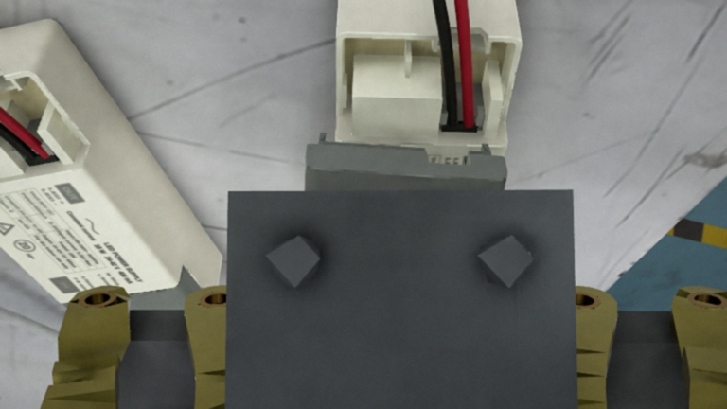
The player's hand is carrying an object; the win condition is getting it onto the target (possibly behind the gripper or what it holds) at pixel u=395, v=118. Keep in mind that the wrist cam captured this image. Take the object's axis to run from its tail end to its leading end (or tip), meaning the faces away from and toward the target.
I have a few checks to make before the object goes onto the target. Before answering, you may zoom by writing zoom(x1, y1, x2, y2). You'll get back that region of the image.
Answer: zoom(280, 60, 530, 310)
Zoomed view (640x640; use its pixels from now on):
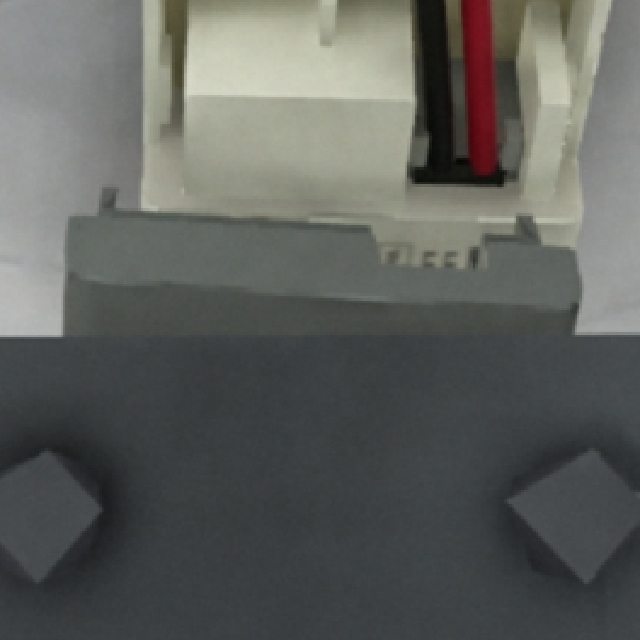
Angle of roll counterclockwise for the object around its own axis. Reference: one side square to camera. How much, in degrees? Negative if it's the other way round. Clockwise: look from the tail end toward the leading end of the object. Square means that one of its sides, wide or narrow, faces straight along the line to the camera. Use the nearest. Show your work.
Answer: Across its leading end, its midline runs from [99, 285] to [511, 312]
Square to the camera, that would run from [99, 303] to [513, 294]
So it's rolled about 6° clockwise
Answer: -6
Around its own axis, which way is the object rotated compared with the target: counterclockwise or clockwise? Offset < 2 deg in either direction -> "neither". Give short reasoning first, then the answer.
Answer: Across its leading end, its midline runs from [99, 285] to [511, 312]
Matched to the target, that would run from [99, 294] to [512, 303]
So it's rolled about 3° clockwise
Answer: clockwise
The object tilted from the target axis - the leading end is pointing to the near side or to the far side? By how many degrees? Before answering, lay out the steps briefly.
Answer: Leading end at [305, 299]
10 mm back along its center line: [307, 373]
If it were straight, that would be at [306, 390]
The difference has a component of 14.9 px to the near side
At about 7.58 px/mm, that's 14.9 / 7.58 = 2.0 mm
Its tail end leans asin(2.0 / 10) = 12° that way, so its leading end points to the far side
Answer: far side, 12 deg
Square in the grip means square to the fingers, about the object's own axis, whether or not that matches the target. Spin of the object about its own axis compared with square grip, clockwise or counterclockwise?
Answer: clockwise
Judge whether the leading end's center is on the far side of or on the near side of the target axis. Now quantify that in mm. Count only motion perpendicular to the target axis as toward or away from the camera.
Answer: far side, 5.7 mm
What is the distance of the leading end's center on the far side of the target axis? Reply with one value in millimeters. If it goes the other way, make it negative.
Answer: 5.7
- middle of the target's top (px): [295, 149]
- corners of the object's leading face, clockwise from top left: [102, 180], [532, 209], [492, 408], [95, 382]
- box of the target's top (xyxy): [181, 93, 416, 202]
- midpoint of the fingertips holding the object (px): [299, 477]
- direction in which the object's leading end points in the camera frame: [0.02, -0.64, 0.77]
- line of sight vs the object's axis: 38 deg
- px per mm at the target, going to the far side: 8.1
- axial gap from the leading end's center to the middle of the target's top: 12.4 mm
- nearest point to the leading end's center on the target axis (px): [296, 254]
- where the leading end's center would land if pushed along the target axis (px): [304, 195]
